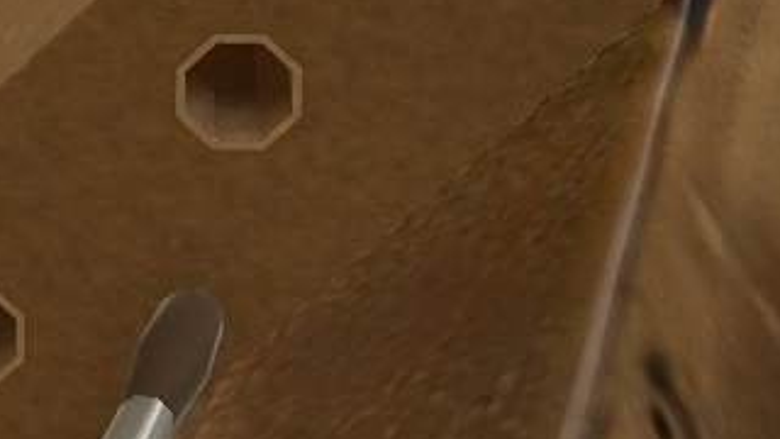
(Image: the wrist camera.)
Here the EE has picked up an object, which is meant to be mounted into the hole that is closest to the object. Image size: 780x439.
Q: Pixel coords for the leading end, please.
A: (204, 290)
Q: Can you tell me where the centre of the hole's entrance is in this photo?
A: (238, 92)
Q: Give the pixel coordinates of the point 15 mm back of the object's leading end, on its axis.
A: (157, 395)
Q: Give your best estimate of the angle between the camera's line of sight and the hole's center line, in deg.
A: 23.0°
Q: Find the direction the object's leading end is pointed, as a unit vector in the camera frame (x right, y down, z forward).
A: [0.29, -0.53, 0.79]
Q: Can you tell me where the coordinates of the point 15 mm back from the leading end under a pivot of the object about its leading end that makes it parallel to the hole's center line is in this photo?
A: (205, 377)
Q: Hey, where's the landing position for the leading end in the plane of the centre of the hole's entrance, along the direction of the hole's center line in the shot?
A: (201, 114)
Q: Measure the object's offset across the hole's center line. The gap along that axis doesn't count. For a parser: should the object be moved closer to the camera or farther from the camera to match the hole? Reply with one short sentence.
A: It should be moved closer to the camera.
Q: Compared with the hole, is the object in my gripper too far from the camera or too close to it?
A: It's too far from the camera.
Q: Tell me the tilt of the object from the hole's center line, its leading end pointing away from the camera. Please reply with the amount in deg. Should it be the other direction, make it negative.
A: -7.4
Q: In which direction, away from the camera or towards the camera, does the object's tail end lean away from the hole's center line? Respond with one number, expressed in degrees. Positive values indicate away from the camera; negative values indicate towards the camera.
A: 7.4
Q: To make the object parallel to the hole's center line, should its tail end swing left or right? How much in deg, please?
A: Right, 14.6°
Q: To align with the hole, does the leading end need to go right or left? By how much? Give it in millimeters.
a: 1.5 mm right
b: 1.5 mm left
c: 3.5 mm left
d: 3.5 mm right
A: d
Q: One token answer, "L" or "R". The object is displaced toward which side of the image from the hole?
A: L
